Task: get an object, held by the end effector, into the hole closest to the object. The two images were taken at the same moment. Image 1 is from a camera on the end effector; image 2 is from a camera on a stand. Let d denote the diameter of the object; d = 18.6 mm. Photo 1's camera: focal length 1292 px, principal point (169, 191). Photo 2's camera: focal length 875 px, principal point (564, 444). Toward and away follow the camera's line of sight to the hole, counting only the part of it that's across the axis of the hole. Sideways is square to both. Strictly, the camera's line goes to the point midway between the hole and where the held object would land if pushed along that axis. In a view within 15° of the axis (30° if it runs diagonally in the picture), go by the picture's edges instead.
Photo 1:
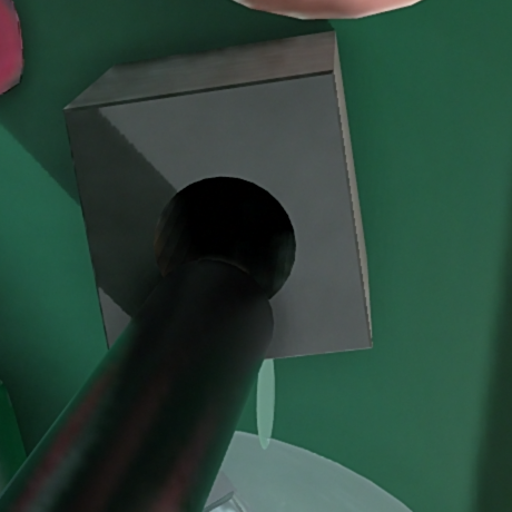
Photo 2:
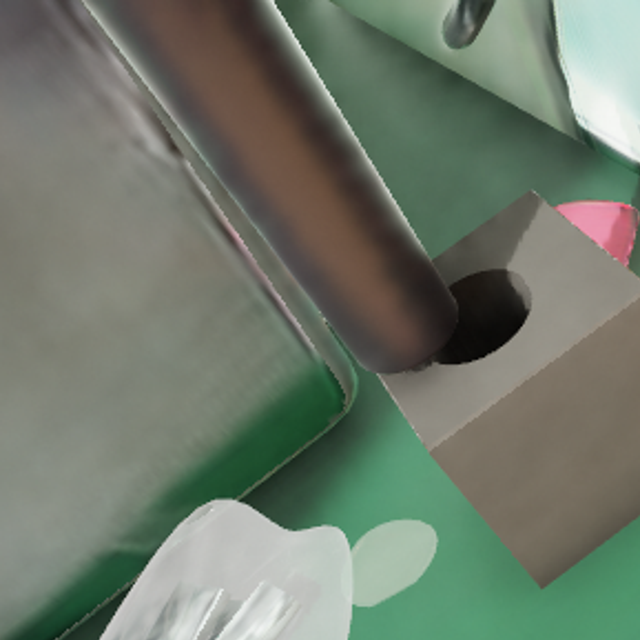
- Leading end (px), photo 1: (211, 318)
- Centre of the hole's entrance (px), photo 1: (224, 245)
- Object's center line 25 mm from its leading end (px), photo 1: (176, 381)
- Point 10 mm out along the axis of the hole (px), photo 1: (218, 266)
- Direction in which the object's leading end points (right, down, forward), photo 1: [0.21, -0.22, 0.95]
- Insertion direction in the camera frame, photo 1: [0.13, -0.24, 0.96]
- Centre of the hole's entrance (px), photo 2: (473, 315)
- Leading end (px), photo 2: (409, 335)
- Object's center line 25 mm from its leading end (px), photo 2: (324, 210)
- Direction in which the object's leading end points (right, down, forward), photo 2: [0.37, 0.63, 0.69]
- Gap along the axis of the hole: 2 mm
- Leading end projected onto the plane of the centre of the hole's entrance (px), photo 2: (414, 342)
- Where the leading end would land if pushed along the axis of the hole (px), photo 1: (212, 315)
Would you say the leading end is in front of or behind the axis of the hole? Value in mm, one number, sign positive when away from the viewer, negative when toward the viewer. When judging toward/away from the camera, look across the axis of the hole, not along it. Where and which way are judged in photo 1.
11
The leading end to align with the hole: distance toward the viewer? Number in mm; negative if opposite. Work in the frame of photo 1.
11
